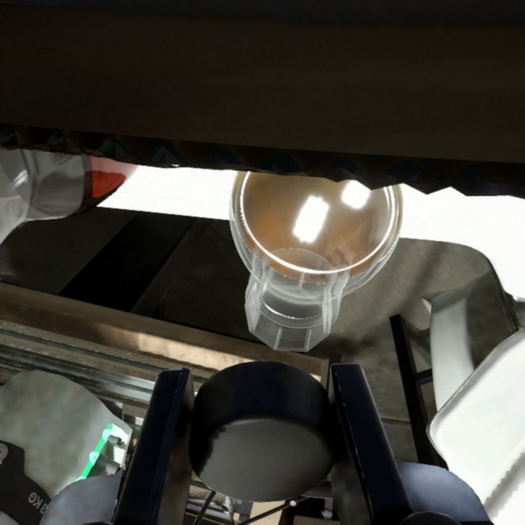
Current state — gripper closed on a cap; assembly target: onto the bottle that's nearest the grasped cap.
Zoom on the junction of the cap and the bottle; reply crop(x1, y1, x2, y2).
crop(130, 210, 430, 510)
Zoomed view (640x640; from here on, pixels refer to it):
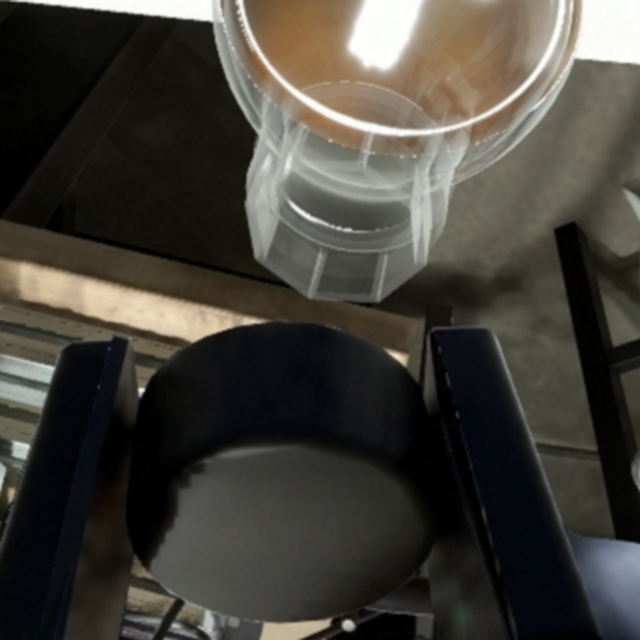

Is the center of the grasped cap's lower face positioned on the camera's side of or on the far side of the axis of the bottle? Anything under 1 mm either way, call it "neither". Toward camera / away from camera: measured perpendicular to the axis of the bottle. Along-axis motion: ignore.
neither

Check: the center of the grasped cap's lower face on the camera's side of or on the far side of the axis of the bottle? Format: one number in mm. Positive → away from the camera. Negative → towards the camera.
0

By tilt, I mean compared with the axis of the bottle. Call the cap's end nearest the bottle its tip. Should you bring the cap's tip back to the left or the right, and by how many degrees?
The right, 11°

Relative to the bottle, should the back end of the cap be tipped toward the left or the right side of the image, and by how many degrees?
Toward the left side, 11 degrees

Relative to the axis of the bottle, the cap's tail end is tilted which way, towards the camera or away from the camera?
Towards

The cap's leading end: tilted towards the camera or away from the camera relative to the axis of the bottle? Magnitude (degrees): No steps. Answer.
Away, 2°

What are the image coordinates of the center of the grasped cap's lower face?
[282, 425]

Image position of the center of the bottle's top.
[334, 234]

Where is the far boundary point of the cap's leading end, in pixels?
[261, 515]

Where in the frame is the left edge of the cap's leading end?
[136, 408]

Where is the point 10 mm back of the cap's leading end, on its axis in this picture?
[282, 510]

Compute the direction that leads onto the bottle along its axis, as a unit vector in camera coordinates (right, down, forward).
[0.20, -0.53, 0.82]

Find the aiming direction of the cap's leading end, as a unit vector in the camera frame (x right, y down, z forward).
[0.00, -0.54, 0.84]

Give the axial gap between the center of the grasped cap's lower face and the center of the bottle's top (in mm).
32 mm

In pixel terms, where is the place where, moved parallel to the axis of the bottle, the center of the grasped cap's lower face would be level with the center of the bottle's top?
[331, 231]
